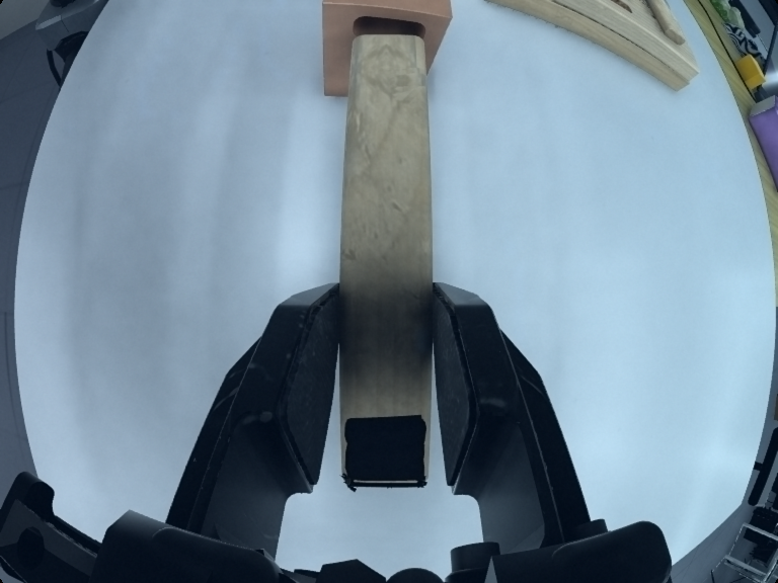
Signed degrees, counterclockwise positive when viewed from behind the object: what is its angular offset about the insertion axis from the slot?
+8
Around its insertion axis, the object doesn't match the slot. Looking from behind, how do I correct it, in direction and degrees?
Clockwise by 8°
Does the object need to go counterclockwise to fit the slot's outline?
No
